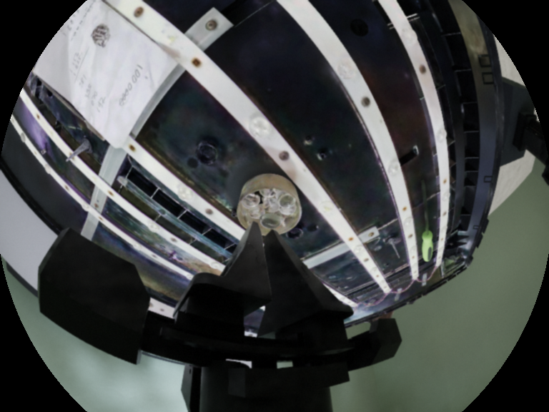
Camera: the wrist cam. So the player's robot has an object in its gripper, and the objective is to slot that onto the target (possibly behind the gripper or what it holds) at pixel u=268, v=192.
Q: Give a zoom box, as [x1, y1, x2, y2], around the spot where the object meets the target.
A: [220, 150, 320, 250]
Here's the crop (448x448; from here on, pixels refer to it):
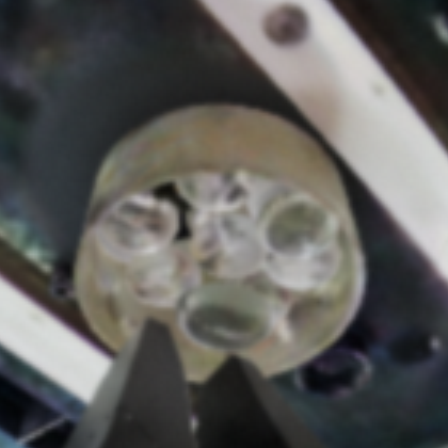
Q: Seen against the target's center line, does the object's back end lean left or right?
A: left
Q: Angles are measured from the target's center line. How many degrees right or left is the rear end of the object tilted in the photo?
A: 8° left.
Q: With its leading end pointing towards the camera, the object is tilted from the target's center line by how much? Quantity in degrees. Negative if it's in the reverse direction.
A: 12
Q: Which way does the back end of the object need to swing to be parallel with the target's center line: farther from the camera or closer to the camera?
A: closer
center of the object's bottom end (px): [225, 311]
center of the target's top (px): [217, 187]
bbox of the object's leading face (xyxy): [175, 281, 276, 338]
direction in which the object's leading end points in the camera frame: [0.10, -0.79, 0.60]
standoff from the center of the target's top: 32 mm
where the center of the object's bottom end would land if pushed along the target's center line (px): [222, 187]
